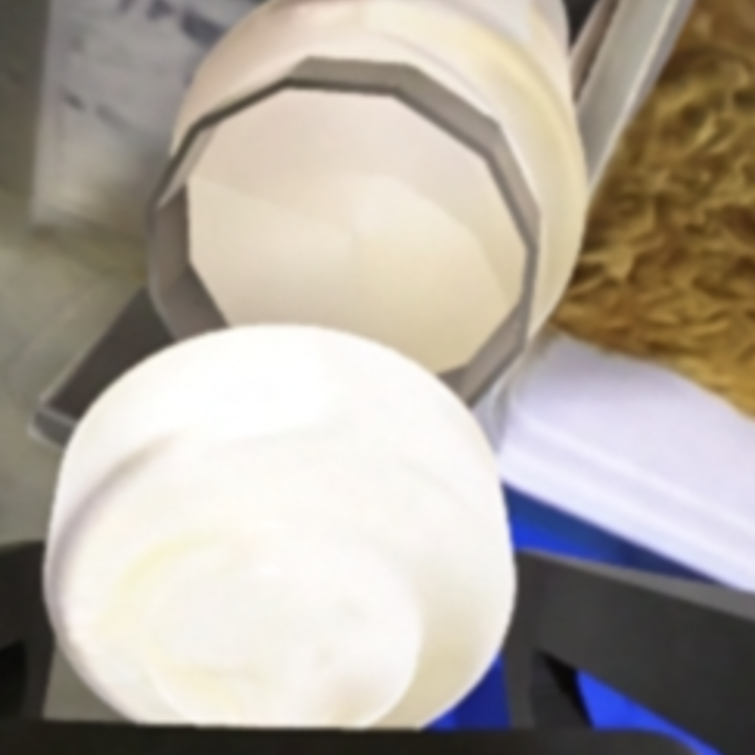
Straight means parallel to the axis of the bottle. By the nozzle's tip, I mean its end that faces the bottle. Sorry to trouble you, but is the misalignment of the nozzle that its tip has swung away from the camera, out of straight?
No
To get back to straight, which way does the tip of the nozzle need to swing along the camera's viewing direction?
Away from the camera
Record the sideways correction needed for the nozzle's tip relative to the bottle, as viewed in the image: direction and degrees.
Right, 16°
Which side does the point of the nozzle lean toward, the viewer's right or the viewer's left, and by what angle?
The viewer's left, 16°
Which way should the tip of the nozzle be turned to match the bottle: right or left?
Right
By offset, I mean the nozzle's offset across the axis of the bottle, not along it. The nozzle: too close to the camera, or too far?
Too far
